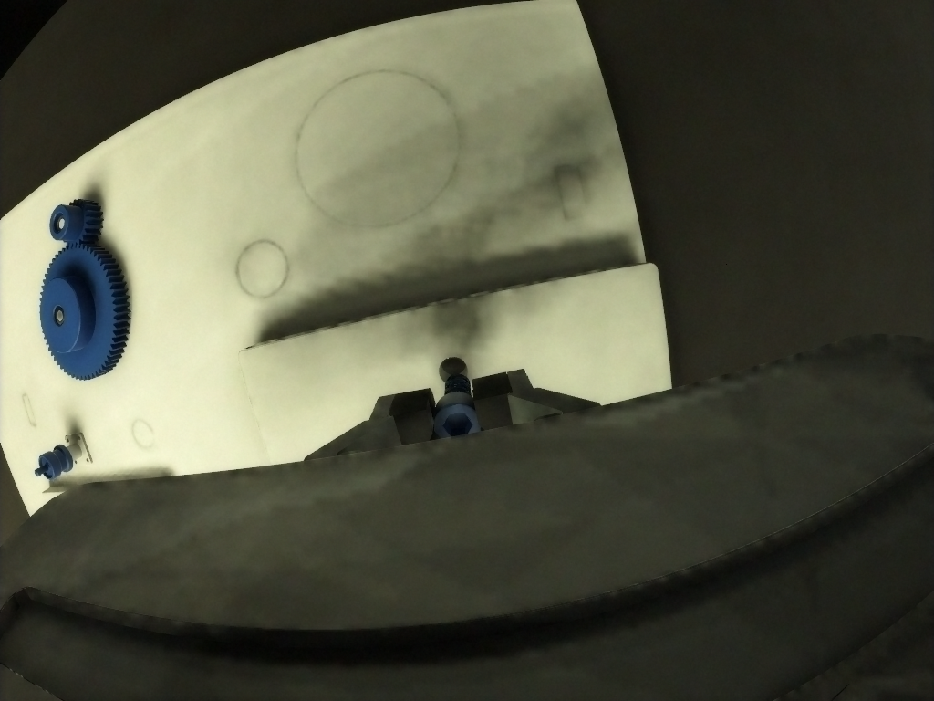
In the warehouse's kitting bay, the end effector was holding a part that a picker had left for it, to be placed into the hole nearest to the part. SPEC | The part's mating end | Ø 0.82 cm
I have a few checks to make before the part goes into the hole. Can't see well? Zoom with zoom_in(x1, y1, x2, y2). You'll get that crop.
zoom_in(400, 320, 510, 430)
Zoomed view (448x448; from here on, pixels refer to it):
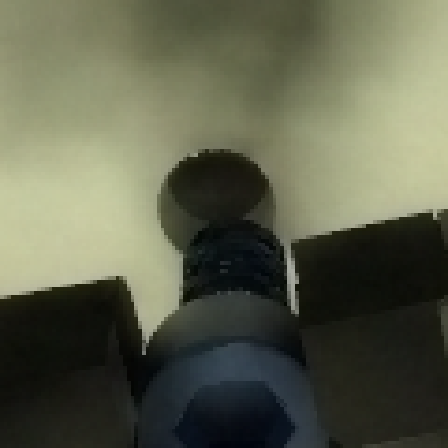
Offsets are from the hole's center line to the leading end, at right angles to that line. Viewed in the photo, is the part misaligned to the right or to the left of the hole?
Right
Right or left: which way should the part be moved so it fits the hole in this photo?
left
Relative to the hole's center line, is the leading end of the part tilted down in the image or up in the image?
Up
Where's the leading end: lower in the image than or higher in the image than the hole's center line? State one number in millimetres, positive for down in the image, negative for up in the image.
3.8
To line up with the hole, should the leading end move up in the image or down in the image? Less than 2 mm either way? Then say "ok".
Up
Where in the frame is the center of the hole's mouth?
(216, 207)
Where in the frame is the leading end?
(235, 265)
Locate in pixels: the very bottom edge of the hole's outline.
(216, 262)
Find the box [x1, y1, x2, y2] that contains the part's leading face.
[183, 216, 287, 312]
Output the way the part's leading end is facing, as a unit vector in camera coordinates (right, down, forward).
[-0.01, -0.30, 0.95]
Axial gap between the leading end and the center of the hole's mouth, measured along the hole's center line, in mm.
Can't tell exactly from nearly end-on: roughly 0 to 8 mm. A look from the side would help.
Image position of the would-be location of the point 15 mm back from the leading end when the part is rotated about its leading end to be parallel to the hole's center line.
(234, 319)
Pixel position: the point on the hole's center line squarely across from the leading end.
(215, 217)
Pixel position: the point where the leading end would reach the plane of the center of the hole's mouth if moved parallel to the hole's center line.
(235, 253)
